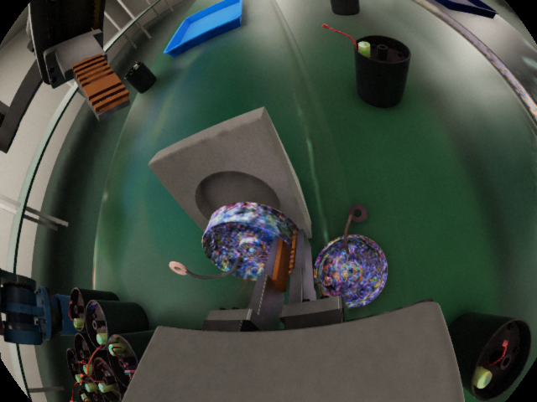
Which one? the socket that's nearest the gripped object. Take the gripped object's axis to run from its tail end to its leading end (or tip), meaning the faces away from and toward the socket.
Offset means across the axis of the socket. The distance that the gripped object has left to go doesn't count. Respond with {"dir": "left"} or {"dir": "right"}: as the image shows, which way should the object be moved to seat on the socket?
{"dir": "left"}
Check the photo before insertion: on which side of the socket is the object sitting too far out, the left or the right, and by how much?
The right, 19.9 mm
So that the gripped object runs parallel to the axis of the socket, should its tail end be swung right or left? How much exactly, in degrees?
Right, 5 deg
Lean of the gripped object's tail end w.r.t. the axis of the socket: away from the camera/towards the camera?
Towards
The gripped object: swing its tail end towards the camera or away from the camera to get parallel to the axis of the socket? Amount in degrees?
Away, 4 deg
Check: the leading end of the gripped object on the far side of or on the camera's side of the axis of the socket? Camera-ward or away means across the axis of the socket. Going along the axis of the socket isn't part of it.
Camera's side
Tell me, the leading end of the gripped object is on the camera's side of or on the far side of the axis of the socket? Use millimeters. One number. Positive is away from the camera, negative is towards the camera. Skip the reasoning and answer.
-6.3
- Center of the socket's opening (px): (236, 206)
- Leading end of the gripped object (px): (254, 236)
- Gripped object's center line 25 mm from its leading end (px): (247, 262)
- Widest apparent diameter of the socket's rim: 87 px
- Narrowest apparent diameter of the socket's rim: 60 px
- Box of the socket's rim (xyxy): [195, 171, 280, 233]
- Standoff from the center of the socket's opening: 33.8 mm
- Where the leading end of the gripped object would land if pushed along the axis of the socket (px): (259, 206)
